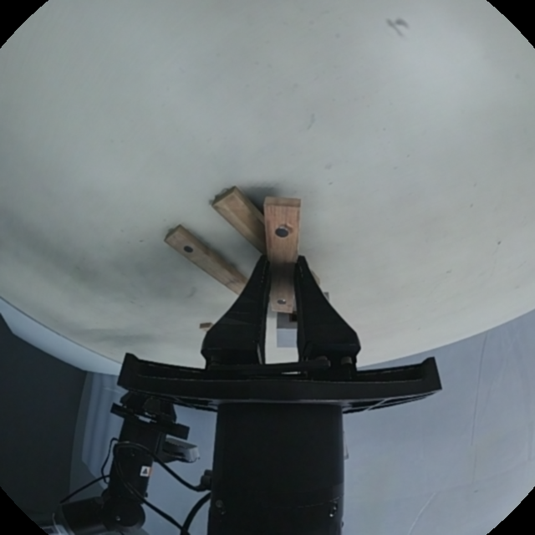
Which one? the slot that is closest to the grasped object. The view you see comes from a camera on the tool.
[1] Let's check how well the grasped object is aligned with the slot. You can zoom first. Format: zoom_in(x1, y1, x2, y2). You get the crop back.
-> zoom_in(230, 240, 350, 360)
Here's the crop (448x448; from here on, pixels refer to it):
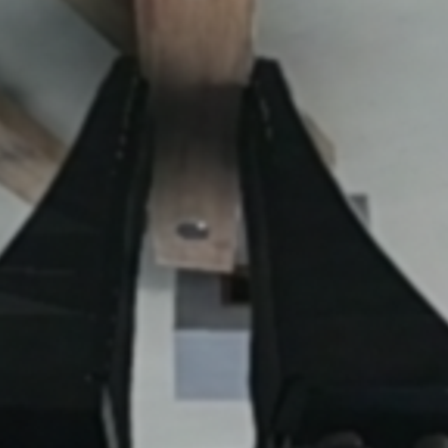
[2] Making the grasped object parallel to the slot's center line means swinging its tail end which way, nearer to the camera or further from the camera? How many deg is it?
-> nearer, 0.2°
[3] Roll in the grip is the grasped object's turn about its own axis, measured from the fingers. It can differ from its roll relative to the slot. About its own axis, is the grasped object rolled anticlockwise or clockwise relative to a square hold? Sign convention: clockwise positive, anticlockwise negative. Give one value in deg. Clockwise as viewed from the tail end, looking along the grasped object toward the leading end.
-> 6.8
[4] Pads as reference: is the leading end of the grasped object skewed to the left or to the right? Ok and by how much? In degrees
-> right, 0.6°
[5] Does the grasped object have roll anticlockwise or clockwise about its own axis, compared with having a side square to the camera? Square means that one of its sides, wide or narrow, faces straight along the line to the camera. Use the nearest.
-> clockwise
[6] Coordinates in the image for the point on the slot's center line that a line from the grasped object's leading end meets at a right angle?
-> (275, 272)
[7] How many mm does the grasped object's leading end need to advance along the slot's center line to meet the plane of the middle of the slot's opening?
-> 7 mm
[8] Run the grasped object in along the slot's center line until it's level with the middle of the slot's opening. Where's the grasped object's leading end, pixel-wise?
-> (194, 267)
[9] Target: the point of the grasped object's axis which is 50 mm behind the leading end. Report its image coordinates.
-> (194, 124)
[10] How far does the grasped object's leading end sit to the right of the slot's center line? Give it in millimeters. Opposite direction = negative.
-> -18
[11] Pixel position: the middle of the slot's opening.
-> (272, 285)
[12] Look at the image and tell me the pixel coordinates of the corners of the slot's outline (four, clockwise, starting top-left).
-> (229, 267), (313, 267), (315, 302), (230, 302)
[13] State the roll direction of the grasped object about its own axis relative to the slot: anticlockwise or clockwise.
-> clockwise
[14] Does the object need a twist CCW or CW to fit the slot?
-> It needs a 6.7° twist CCW.
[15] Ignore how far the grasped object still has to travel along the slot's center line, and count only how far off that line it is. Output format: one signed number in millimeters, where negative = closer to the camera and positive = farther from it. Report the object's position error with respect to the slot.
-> 2
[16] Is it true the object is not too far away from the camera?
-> No
